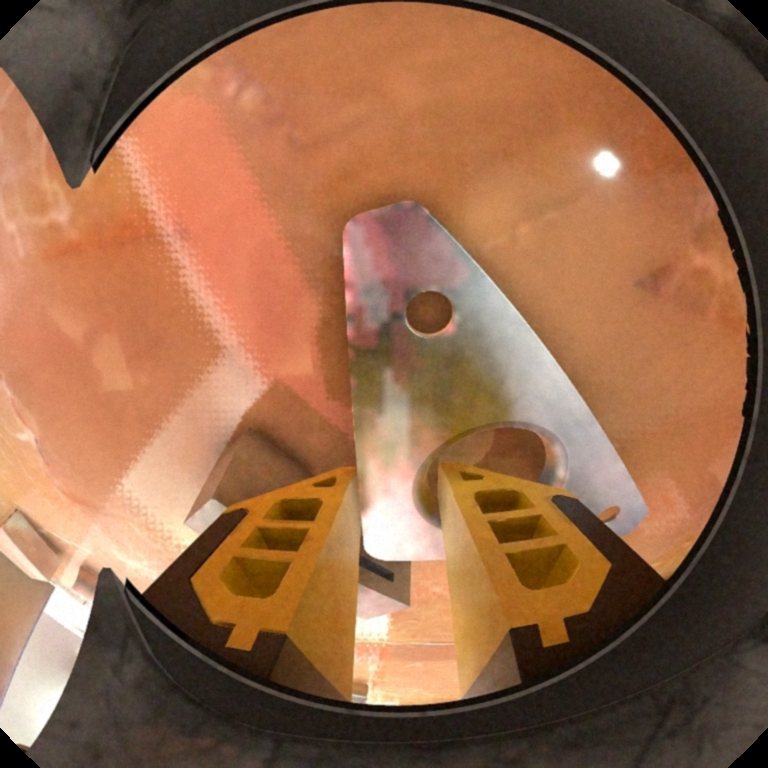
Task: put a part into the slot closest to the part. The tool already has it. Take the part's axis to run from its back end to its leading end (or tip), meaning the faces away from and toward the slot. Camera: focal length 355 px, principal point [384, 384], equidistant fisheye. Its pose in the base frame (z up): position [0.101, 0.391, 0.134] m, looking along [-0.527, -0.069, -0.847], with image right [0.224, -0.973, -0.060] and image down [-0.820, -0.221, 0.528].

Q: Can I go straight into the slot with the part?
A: No. Tilt the part's back end 4° down in the image, pivoting on its leading end. Shift the part 5.6 mm away from the camera. Then slide it straight in.
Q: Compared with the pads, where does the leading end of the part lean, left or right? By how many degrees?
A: 48° left
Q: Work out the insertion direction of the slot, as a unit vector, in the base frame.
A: [-0.84, 0.55, 0.00]
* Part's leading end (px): [372, 554]
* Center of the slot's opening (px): [360, 560]
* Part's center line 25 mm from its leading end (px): [430, 523]
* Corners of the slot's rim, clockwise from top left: [323, 533], [394, 572], [393, 582], [321, 544]
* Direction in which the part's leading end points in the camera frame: [-0.70, 0.61, 0.37]
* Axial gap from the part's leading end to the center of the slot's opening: 11.1 mm
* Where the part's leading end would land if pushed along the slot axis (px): [350, 564]
